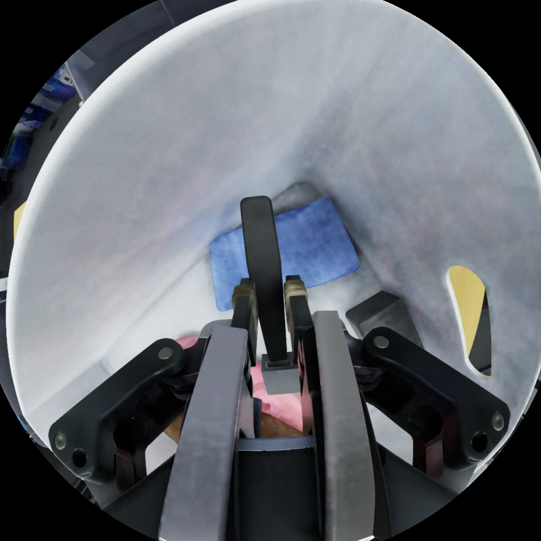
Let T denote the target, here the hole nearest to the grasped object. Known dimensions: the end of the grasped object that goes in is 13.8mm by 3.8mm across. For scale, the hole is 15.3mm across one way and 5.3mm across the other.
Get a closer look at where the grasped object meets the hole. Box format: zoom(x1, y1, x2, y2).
zoom(240, 310, 340, 410)
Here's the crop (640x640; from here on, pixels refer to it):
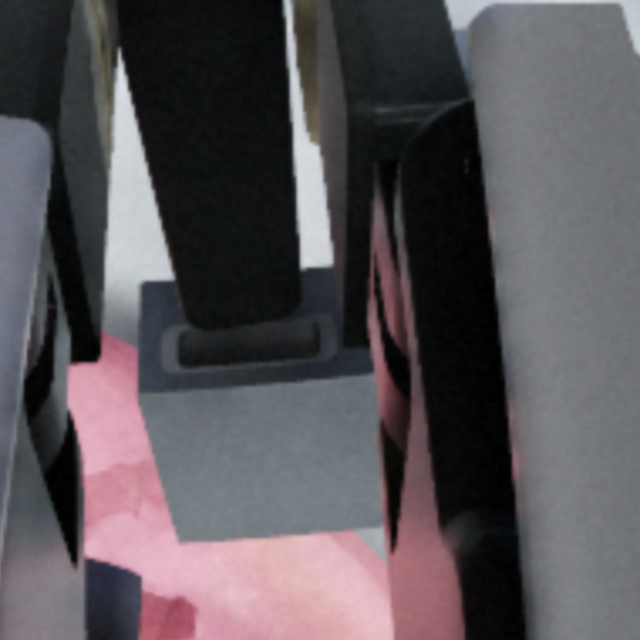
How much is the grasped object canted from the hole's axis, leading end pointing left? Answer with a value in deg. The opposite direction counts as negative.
0
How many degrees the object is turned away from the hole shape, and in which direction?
7° counterclockwise
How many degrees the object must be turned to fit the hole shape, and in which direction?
7° clockwise
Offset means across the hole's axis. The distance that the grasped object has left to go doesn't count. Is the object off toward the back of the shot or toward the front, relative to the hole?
Toward the back
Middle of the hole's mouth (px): (248, 343)
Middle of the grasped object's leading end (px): (245, 315)
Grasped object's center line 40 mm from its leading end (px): (207, 46)
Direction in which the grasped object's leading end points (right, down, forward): [0.11, 0.87, 0.48]
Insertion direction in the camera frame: [0.11, 0.88, 0.47]
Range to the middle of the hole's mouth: 14.2 cm
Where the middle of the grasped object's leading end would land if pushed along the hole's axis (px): (247, 325)
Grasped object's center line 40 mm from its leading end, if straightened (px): (205, 41)
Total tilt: 1°
